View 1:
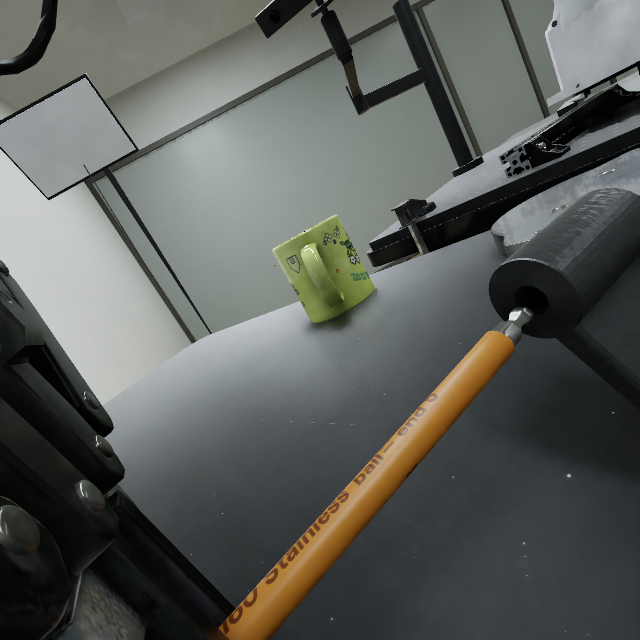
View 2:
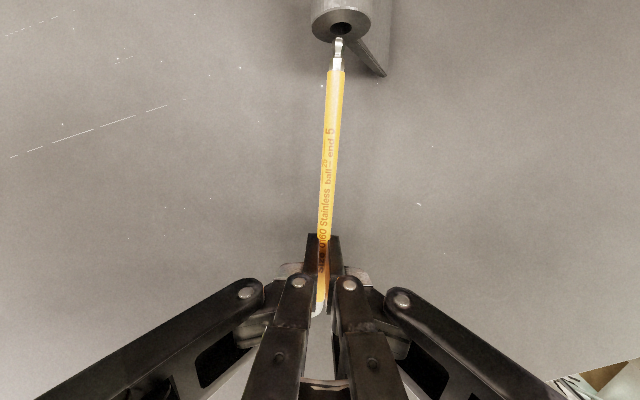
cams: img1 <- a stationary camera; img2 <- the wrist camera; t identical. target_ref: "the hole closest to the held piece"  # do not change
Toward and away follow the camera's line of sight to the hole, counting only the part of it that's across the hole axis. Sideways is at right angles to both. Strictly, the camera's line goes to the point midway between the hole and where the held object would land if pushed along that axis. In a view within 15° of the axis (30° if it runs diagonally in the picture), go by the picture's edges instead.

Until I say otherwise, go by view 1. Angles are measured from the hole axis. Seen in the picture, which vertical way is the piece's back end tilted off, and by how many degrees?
Down, 3°

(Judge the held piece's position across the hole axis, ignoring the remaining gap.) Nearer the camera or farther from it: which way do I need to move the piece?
Nearer the camera.

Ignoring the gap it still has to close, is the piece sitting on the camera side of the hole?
No

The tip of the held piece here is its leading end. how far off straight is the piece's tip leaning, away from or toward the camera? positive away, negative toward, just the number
-8°

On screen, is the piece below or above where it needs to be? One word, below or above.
below

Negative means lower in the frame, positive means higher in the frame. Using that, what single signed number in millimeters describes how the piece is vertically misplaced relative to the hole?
-1 mm
